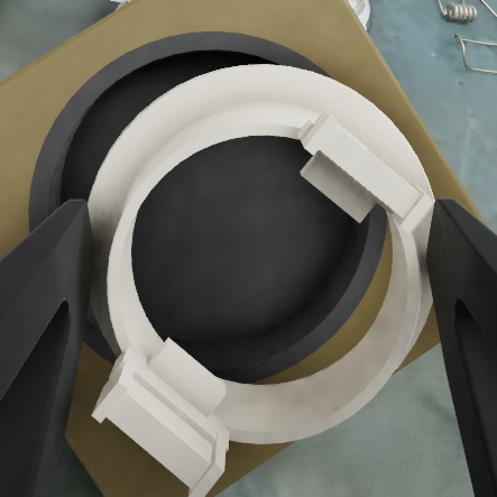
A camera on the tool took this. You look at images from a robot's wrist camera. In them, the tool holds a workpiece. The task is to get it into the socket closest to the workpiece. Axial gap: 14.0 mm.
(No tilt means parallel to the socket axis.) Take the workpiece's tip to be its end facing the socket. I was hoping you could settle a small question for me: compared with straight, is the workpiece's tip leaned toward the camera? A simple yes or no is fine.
No
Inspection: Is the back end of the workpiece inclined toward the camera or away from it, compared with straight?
The back end is inclined 4.3° toward the camera.
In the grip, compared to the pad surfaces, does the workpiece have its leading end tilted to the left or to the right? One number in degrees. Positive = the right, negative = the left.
-0.2
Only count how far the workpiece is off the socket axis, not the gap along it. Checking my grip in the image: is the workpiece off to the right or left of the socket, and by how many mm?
Right, 8.4 mm
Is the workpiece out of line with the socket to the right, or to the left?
right
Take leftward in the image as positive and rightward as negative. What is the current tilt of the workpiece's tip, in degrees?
-3.3°
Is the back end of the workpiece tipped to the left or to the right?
left
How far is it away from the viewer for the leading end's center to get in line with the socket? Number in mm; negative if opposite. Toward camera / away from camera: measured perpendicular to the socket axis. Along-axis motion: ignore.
-2.1
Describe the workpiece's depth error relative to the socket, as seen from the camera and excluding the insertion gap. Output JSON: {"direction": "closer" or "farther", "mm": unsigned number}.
{"direction": "farther", "mm": 2.1}
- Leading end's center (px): (261, 242)
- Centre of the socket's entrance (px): (211, 210)
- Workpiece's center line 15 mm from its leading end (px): (263, 273)
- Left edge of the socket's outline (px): (48, 233)
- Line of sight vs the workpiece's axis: 17.3°
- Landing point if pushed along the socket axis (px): (255, 215)
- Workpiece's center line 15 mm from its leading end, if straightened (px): (269, 280)
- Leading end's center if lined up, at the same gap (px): (212, 237)
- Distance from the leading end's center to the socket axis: 8.7 mm
